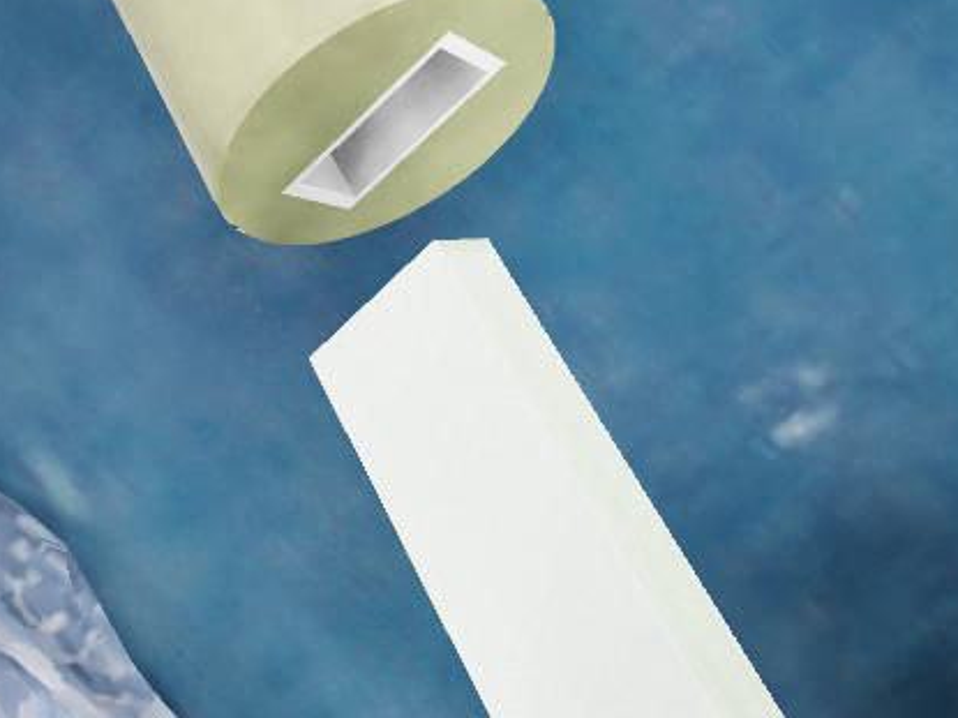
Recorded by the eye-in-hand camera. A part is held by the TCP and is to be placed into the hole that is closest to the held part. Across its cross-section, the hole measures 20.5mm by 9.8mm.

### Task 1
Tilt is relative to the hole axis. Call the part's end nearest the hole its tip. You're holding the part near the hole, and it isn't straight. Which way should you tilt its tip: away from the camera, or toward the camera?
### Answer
away
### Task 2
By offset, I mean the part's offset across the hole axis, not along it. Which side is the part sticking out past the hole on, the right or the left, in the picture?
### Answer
left
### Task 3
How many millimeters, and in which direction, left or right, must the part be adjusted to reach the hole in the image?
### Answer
8.6 mm, right
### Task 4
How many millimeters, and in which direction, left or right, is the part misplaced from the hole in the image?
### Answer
8.6 mm, left
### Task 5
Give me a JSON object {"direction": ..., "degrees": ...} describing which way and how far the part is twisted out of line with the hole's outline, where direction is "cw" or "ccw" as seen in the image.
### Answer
{"direction": "ccw", "degrees": 9}
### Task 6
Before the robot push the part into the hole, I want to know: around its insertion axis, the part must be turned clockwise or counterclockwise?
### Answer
Clockwise
